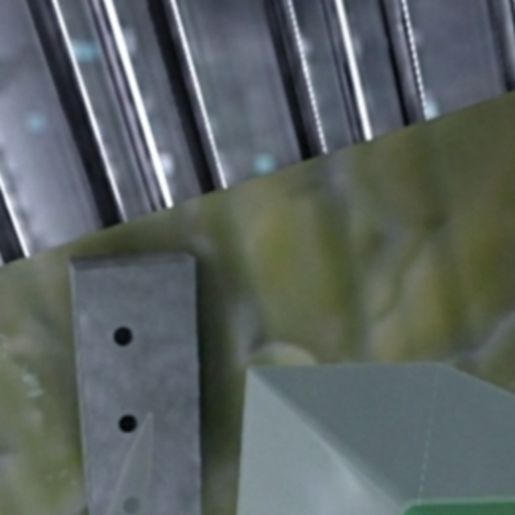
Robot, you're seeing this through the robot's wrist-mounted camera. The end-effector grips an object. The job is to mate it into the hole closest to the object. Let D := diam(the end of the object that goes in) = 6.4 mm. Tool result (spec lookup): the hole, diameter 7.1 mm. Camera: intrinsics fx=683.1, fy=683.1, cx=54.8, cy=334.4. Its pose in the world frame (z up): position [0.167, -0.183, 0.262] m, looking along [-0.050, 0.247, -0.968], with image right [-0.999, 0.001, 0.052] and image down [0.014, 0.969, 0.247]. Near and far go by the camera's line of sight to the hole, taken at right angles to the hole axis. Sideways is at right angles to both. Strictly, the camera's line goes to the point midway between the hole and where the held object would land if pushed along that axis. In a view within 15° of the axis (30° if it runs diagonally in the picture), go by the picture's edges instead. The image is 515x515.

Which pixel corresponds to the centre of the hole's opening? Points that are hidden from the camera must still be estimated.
(127, 423)
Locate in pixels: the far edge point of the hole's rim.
(131, 432)
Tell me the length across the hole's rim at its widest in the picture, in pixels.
20 px
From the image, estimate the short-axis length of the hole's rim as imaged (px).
18 px
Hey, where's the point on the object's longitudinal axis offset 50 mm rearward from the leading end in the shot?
(133, 483)
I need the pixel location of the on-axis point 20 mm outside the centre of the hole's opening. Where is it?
(137, 445)
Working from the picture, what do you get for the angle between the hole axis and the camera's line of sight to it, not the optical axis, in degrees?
23°
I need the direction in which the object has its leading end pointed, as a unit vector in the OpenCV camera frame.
[0.23, -0.30, 0.93]
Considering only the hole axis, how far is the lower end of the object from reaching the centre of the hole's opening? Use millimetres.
0 mm
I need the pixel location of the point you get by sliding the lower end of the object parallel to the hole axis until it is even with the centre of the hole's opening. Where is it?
(150, 414)
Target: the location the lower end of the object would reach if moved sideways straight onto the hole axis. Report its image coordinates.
(128, 424)
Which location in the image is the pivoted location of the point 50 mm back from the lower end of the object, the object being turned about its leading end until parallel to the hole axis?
(182, 476)
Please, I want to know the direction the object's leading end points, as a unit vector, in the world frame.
[-0.28, -0.06, -0.96]
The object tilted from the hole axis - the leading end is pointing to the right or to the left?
right
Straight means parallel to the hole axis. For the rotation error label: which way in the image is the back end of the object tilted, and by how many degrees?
Left, 16°
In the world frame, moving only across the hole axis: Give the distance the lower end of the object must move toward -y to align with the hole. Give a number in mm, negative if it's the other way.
-3
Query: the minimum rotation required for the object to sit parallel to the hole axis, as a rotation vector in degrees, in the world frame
[4, -16, 0]
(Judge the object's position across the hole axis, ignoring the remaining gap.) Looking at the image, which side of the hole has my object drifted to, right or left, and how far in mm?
Right, 9 mm
